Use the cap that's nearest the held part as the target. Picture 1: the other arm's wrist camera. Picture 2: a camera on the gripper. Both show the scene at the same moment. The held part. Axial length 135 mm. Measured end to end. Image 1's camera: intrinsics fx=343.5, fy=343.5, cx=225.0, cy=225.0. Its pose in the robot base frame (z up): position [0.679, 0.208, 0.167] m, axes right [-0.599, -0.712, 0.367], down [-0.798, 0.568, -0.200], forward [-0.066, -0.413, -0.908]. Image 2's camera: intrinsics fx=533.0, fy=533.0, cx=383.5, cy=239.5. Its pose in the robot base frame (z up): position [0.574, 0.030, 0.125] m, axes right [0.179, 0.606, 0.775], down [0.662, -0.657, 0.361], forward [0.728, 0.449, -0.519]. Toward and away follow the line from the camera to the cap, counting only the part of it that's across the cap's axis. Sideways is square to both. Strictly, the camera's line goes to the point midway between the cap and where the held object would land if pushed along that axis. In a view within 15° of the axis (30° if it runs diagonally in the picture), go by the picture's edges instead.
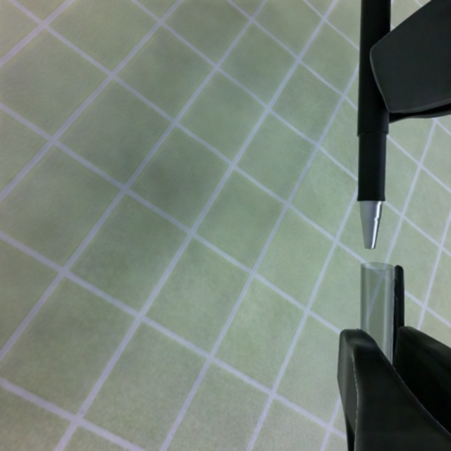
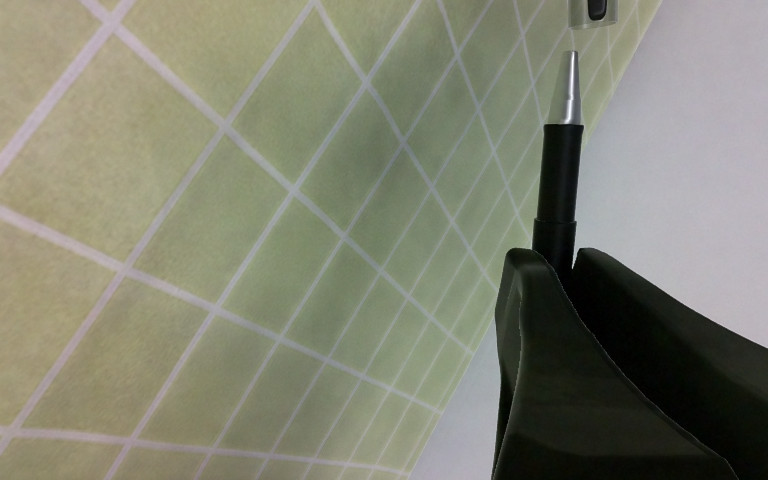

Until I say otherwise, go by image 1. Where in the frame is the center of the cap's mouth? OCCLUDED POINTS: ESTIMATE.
(377, 265)
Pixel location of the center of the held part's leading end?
(369, 248)
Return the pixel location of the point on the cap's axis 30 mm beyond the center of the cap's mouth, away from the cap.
(378, 169)
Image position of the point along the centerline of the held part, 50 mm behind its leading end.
(373, 93)
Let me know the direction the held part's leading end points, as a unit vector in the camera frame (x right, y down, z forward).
[-0.01, 1.00, 0.03]
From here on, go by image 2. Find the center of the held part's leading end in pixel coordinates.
(570, 51)
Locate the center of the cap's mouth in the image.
(592, 25)
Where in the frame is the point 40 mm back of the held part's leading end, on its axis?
(553, 234)
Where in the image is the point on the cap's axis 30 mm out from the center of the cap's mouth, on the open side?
(592, 168)
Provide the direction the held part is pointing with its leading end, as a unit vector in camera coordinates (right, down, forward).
[0.02, -0.98, -0.20]
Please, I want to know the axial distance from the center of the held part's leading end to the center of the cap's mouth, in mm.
5 mm
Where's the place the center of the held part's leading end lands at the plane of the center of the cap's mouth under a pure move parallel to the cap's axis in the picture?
(570, 28)
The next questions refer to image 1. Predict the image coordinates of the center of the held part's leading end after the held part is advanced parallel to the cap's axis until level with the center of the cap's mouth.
(369, 262)
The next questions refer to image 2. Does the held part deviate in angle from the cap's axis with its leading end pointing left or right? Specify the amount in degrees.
right, 5°
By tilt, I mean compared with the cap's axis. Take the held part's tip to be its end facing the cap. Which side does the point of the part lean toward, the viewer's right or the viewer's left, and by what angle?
The viewer's right, 5°
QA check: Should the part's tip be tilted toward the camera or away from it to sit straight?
The tip should be tilted 3° toward the camera.
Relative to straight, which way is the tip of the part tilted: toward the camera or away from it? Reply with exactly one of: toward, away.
away
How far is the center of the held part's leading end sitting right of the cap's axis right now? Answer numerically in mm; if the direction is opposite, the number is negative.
-4
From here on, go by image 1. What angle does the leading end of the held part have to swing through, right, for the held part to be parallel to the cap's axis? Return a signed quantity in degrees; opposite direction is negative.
1
